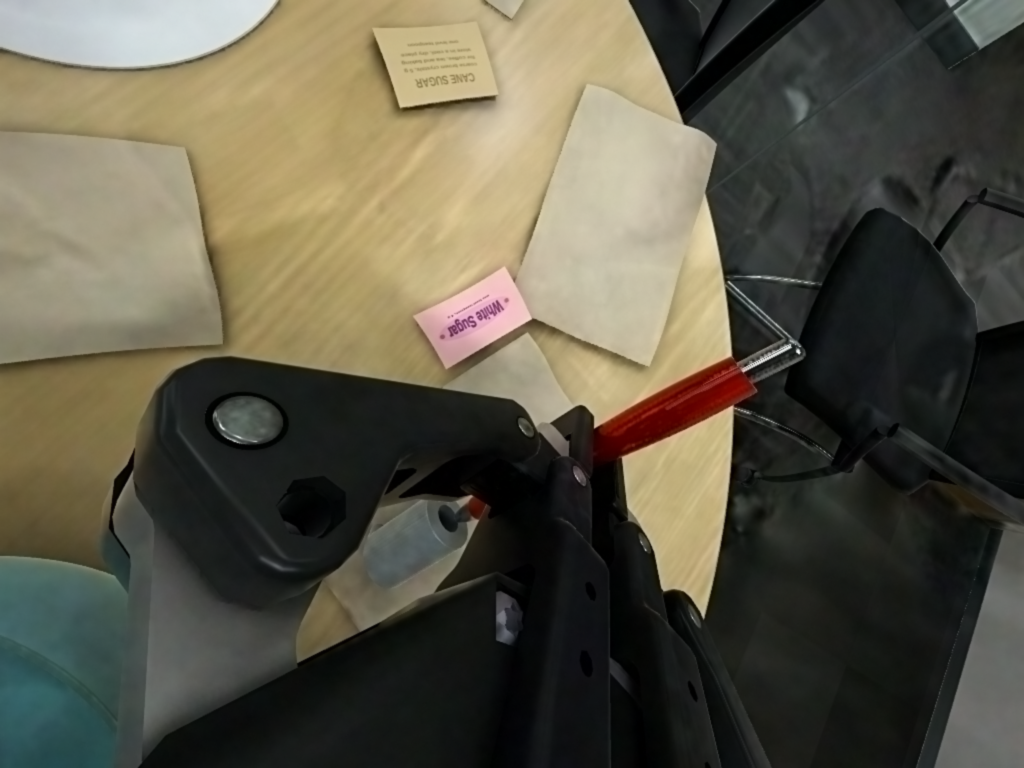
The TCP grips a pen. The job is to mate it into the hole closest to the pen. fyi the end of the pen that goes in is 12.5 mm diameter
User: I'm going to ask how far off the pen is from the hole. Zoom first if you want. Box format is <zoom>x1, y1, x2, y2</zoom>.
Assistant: <zoom>410, 470, 510, 570</zoom>
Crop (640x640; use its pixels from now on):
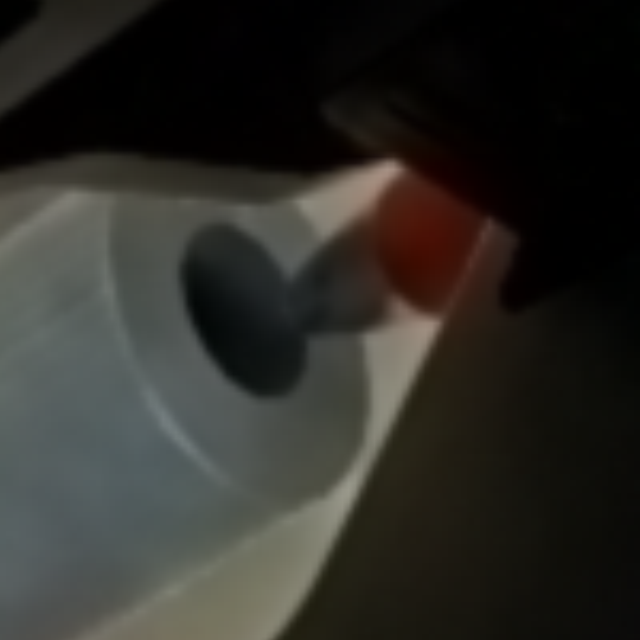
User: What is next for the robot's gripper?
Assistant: Swing the pen's rear end 4° toward the top of the picture and 19° away from the viewer, pivoting on its leading end. Shift the pen 2 mm toward the top of the picture. Then guide it straight in.
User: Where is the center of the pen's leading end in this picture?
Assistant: (302, 307)
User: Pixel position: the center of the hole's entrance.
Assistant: (245, 308)
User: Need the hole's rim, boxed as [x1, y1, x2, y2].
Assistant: [181, 223, 306, 398]
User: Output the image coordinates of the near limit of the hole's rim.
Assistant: (198, 338)
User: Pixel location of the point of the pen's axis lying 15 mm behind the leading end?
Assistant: (431, 242)
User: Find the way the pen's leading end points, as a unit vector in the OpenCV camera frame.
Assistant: [-0.68, 0.51, 0.52]
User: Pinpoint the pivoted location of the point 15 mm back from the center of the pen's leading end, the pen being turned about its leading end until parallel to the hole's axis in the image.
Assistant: (463, 204)
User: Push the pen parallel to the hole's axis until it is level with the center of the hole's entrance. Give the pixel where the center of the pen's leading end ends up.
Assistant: (259, 334)
